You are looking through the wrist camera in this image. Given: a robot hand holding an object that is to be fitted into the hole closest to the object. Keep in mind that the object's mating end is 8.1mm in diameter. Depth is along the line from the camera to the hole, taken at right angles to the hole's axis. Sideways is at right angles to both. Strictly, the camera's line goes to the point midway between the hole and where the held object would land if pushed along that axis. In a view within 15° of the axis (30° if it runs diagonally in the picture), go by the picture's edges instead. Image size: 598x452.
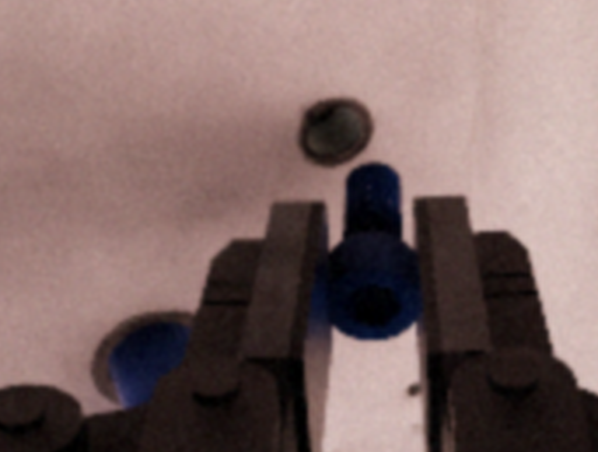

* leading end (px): x=373, y=182
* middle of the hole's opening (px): x=334, y=132
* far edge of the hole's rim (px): x=348, y=150
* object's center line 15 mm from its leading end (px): x=372, y=244
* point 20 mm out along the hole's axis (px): x=385, y=201
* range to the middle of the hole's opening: 18.0 cm
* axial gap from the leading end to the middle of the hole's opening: 11.6 mm
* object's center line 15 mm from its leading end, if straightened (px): x=415, y=238
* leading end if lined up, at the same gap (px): x=363, y=170
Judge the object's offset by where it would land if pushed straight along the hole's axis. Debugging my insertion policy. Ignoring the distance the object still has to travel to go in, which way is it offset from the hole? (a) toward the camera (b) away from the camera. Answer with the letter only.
b
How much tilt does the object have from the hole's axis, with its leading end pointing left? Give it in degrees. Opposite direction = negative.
-20
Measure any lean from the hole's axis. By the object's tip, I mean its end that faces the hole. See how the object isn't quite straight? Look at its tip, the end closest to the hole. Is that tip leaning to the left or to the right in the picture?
Right
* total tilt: 23 degrees
